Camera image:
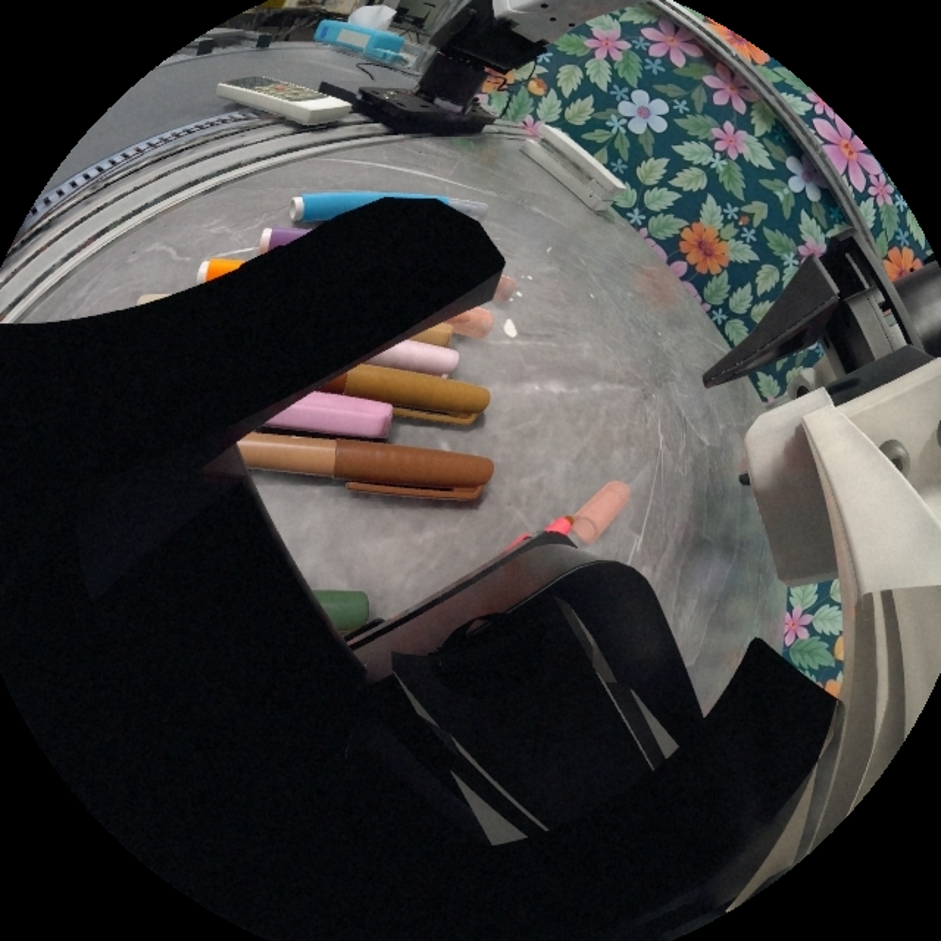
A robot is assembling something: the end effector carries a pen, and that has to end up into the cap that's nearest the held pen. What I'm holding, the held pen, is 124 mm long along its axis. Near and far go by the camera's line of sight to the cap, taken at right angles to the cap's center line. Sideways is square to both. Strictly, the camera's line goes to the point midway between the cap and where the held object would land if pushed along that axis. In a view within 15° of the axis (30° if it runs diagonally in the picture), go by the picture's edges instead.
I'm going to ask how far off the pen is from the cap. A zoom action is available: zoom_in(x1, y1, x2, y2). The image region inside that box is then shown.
zoom_in(510, 450, 660, 600)
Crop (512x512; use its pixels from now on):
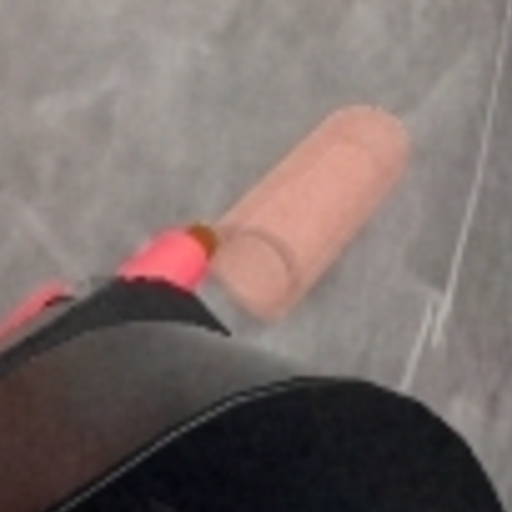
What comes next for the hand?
Tilt the pen's rear end 4° away from the camera, pivoting on its leading end. Move the pen 7 mm down in the image and 6 mm away from the camera. Then push it straight in.
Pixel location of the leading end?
[213, 230]
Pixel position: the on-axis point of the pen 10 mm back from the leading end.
[173, 270]
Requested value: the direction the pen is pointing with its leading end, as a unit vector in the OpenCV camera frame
[0.68, -0.39, 0.62]
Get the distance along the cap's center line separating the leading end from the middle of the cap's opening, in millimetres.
6 mm
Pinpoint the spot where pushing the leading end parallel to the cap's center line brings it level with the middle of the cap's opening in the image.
[238, 207]
